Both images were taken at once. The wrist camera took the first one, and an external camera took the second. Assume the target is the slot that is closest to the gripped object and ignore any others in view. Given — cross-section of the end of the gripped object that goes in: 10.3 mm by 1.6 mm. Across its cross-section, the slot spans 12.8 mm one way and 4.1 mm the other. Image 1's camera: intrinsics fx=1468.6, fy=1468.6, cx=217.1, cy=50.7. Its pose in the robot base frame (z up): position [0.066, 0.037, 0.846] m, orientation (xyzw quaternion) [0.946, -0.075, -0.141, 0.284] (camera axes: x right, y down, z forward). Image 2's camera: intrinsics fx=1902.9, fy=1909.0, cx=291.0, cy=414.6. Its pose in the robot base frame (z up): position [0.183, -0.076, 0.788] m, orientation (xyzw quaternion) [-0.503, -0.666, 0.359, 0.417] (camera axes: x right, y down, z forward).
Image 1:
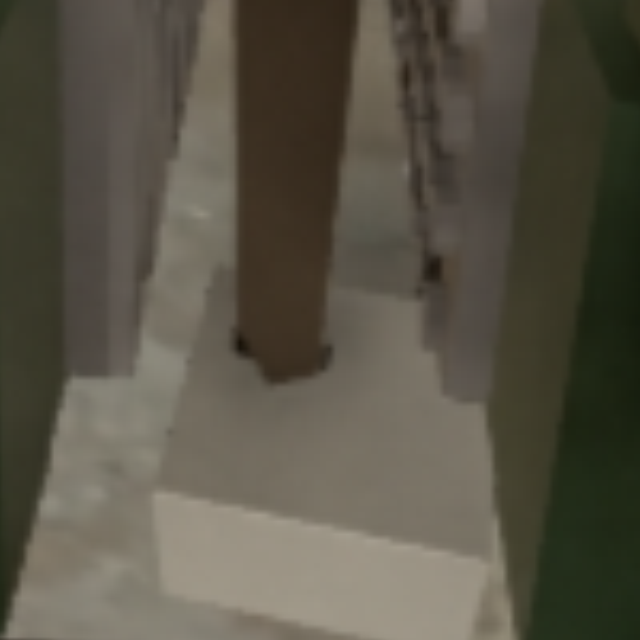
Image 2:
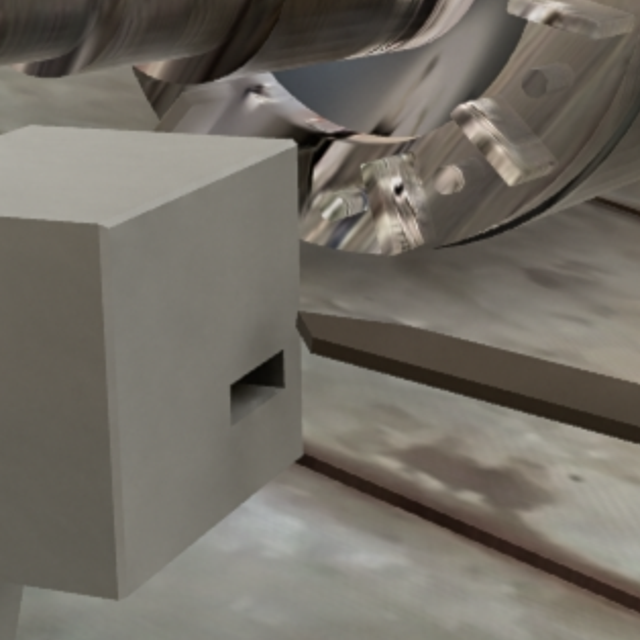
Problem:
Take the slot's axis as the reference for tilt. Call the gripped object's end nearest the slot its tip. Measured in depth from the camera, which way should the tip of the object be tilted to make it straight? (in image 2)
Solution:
Away from the camera

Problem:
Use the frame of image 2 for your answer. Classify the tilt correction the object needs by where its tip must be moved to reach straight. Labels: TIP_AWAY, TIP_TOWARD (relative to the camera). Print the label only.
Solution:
TIP_AWAY

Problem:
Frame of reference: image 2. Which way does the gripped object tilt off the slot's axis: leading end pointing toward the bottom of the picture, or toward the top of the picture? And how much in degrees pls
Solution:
up, 9°

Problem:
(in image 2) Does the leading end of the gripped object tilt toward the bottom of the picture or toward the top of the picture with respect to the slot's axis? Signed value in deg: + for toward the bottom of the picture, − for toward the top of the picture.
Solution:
-9

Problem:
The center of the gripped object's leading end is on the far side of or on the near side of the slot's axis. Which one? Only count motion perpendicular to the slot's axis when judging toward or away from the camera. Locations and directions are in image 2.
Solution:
near side
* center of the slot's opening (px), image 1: (280, 348)
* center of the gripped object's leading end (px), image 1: (275, 383)
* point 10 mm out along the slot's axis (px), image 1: (281, 306)
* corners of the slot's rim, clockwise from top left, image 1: (234, 324), (333, 344), (327, 372), (227, 352)
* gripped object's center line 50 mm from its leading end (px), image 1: (291, 62)
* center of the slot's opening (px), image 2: (258, 386)
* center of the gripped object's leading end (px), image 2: (293, 320)
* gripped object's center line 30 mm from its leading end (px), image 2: (599, 401)
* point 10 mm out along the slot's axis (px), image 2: (354, 397)
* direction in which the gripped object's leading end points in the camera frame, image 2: [-0.91, -0.26, 0.31]
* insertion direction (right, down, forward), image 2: [-0.92, -0.11, 0.38]
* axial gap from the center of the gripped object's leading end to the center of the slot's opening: 4 mm
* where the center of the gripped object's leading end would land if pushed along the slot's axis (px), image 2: (252, 316)
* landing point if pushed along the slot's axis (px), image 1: (275, 400)
